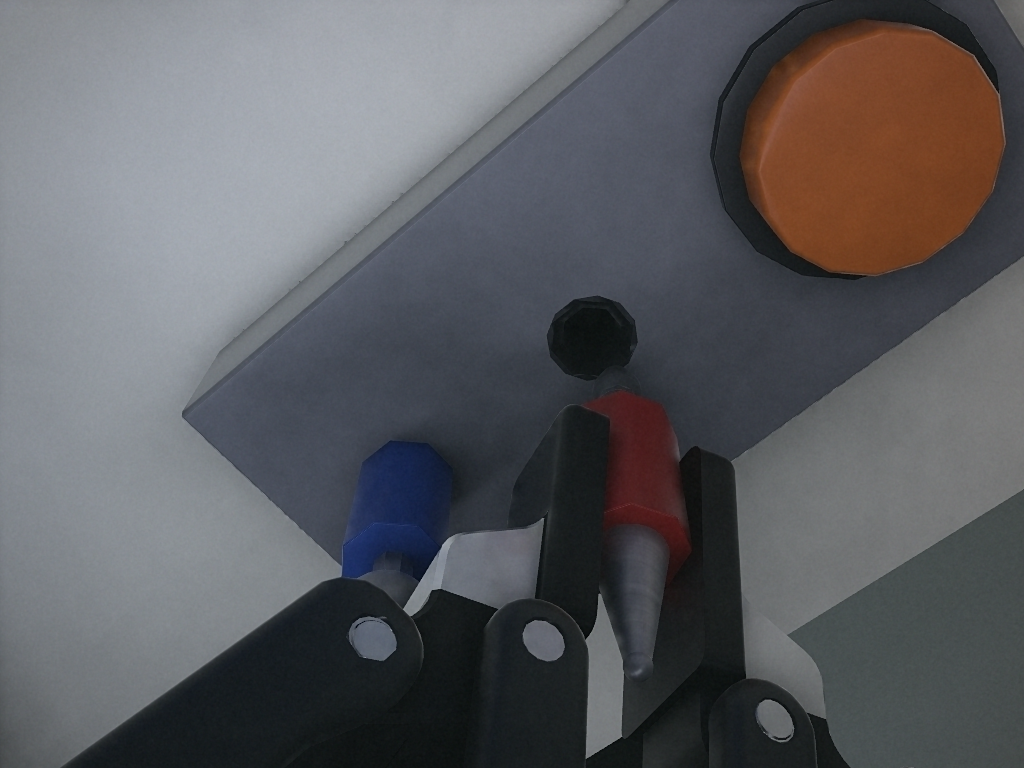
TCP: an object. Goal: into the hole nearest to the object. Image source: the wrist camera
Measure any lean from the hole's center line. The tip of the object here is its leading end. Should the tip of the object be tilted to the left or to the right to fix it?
The tip should be tilted to the left.
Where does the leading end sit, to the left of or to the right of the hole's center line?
Right
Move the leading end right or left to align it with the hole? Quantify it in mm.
2 mm left
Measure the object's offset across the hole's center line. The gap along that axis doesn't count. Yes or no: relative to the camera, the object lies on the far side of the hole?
Yes
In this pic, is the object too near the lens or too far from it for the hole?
Too far
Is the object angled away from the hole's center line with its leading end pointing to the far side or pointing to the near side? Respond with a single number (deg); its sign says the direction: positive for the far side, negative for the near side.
-6.5
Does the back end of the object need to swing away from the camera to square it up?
No
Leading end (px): x=615, y=377
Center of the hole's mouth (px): x=592, y=338
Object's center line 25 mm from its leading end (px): x=622, y=463
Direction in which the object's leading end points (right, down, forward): [0.04, -0.52, 0.86]
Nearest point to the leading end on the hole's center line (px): x=593, y=345
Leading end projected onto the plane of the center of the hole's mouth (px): x=613, y=370
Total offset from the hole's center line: 7 mm
